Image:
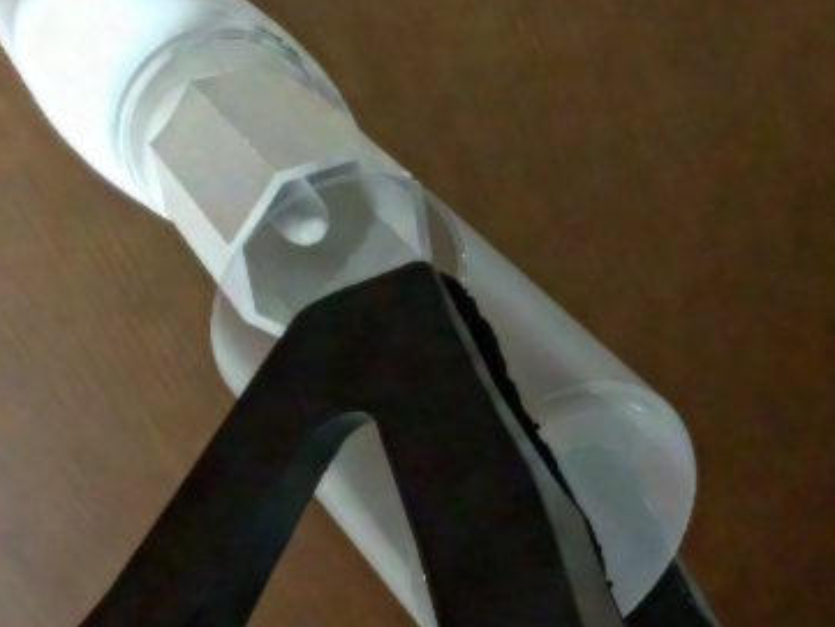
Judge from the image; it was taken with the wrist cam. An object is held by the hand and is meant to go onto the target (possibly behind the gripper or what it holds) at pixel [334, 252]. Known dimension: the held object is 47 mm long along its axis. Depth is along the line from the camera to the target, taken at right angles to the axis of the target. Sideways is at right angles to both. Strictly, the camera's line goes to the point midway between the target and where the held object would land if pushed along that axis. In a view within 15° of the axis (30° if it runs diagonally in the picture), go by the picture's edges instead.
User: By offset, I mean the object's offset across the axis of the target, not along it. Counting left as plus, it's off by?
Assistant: 3.0 mm
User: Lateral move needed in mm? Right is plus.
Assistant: 3.0 mm
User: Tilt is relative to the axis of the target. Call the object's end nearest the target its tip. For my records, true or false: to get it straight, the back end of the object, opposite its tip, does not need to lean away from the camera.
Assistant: True
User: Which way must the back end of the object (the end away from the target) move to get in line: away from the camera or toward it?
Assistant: Toward it
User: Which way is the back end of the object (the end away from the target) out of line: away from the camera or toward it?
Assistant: Away from the camera
